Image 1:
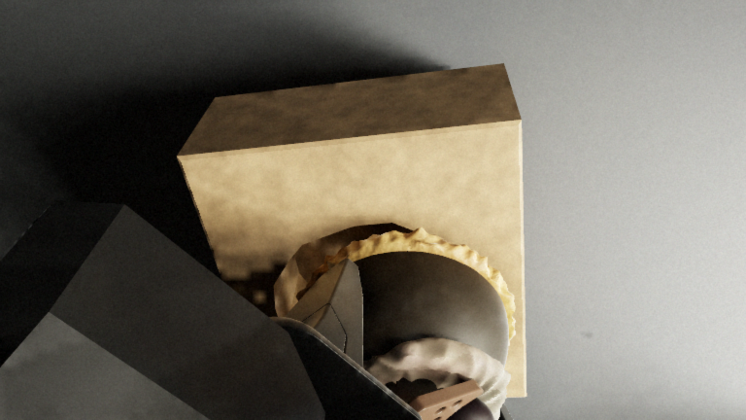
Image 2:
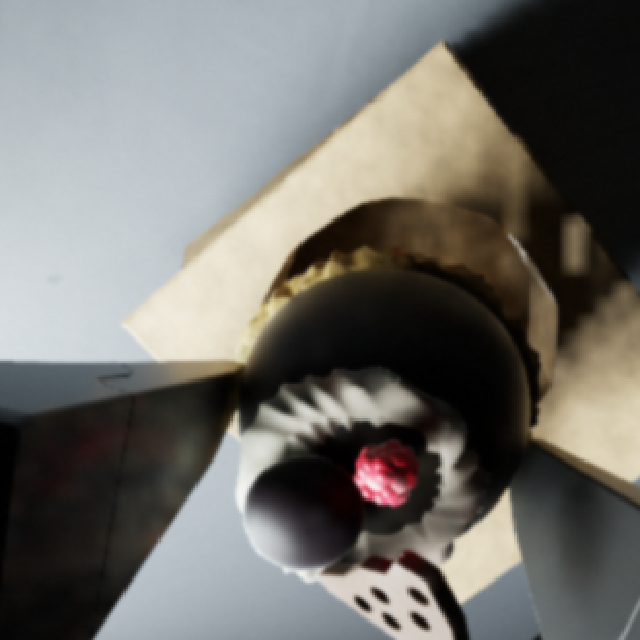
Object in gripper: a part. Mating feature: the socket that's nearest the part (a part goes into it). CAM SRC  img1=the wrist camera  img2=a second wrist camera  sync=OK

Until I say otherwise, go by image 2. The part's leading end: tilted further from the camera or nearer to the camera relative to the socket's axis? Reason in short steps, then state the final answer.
If it were straight, the part would be seen about 24° from end-on
It's seen about 26° from end-on
Its back end leans 26 - 24 = 2° further from the camera, so its leading end points nearer to the camera
So: Nearer
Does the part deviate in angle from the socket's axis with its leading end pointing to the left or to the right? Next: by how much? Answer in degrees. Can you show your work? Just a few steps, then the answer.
Leading end at (388, 392)
50 mm back along its center line: (372, 546)
If it were straight, that would be at (379, 534)
The difference has a component of 7.0 px to the left
At about 7.07 px/mm, that's 7.0 / 7.07 = 1.0 mm
Its back end leans asin(1.0 / 50) = 1° that way, so its leading end points to the right
So: Right, 1 deg
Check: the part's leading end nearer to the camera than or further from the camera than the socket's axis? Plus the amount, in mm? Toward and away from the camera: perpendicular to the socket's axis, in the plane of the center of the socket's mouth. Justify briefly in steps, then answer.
Image 2: leading end at (388, 392), socket at (411, 347)
Image 1: leading end at (405, 314), socket at (378, 309)
Let g be the gap along the axis, d the offset away from image 2's camera, and s the offset to the right in image 2
s ≈ -4.8 mm
In image 2 it looks 9.4 mm out along the axis: 0.34 g + 0.94 d + 0.05 s = 9.4
In image 1 it looks 0.6 mm out along the axis: 0.69 g - 0.63 d - 0.36 s = 0.6
Solving: g = 5.8 mm, d = 8.2 mm
So: Further, 8.2 mm
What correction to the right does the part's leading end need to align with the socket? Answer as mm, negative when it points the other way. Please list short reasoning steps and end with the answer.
Leading end at (388, 392), socket at (411, 347)
Gap along the axis ≈ 5.8 mm
Pushed straight in, it lands at (388, 381)
Its miss has a component of 21.6 px to the left
Scale that way ≈ 4.49 px/mm
Offset = 21.6 / 4.49 = 4.8 mm
So: 4.8
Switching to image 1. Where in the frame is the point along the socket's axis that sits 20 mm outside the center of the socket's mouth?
(374, 358)
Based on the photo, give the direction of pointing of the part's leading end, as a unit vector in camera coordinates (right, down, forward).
[0.02, -0.54, 0.84]
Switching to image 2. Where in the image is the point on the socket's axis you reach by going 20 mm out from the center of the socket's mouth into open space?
(412, 383)
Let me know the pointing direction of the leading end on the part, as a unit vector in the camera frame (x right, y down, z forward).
[0.00, -0.29, 0.96]
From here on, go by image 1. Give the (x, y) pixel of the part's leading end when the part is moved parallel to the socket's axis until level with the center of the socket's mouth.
(406, 300)
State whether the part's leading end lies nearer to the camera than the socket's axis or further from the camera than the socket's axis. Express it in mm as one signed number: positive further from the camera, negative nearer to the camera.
-4.4
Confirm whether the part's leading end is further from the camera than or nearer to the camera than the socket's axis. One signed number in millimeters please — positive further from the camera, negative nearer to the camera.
-4.4
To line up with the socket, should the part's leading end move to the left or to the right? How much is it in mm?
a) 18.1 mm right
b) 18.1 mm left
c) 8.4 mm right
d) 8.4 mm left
d
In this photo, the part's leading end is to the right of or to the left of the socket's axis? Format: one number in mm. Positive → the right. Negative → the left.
8.4
